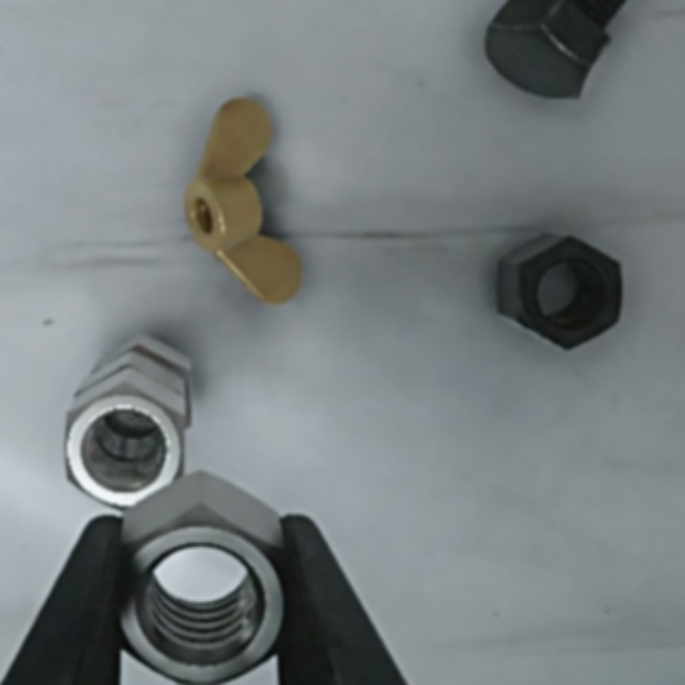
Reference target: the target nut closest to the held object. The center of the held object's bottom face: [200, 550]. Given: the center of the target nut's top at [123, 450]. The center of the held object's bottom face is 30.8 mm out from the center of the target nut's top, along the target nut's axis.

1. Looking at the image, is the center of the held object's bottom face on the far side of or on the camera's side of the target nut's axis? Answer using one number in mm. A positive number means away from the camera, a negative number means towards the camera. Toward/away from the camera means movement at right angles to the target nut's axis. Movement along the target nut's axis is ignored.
0.4
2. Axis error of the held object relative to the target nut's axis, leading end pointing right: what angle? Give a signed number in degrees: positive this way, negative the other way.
0
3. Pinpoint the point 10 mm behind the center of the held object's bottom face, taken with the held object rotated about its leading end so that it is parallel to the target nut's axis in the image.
[201, 592]
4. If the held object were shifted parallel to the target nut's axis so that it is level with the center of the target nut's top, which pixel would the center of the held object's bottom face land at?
[200, 462]
